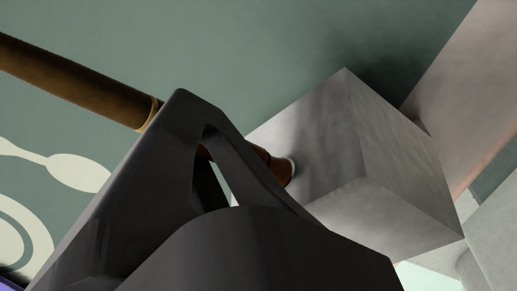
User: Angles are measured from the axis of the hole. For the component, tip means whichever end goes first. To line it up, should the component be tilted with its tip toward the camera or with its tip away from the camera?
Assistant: Tilt it 4° with its tip toward the camera.
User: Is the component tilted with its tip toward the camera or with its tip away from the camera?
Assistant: It's tilted 4° with its tip away from the camera.
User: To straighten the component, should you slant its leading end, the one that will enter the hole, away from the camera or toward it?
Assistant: toward
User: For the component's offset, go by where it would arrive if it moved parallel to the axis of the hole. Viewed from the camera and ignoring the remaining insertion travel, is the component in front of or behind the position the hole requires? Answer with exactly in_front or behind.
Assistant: in_front
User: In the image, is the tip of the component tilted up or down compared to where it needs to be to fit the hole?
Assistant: up
